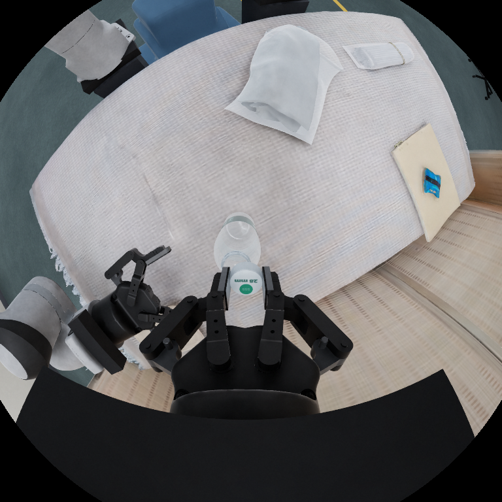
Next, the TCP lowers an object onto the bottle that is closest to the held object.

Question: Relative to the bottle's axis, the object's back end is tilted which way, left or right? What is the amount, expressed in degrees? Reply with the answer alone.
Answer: 1 degree left
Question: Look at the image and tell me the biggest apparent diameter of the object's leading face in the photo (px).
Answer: 32
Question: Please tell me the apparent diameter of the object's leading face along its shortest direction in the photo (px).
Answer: 26
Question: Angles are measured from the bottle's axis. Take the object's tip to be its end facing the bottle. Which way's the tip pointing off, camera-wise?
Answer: Toward the camera.
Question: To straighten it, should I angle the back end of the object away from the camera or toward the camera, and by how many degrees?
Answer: Toward the camera, 12 degrees
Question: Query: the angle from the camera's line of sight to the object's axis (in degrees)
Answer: 35
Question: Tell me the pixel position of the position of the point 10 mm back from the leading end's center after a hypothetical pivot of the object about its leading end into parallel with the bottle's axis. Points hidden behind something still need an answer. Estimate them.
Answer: [246, 279]
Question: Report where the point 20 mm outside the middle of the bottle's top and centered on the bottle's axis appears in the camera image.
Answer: [235, 280]
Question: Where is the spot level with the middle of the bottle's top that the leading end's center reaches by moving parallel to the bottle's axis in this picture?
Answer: [246, 273]
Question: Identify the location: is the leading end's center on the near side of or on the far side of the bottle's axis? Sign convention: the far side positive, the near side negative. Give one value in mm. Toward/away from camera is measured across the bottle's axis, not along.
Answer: 1.5
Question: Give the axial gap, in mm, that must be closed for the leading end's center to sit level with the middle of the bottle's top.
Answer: Unclear at this size: about 0 to 17 mm. A closer look would settle it.
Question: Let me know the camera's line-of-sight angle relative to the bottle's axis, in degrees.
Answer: 23
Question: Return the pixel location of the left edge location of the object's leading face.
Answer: [230, 274]
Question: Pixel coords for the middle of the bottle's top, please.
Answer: [235, 271]
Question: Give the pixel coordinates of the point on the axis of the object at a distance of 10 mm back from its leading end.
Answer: [246, 281]
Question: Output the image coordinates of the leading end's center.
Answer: [246, 275]
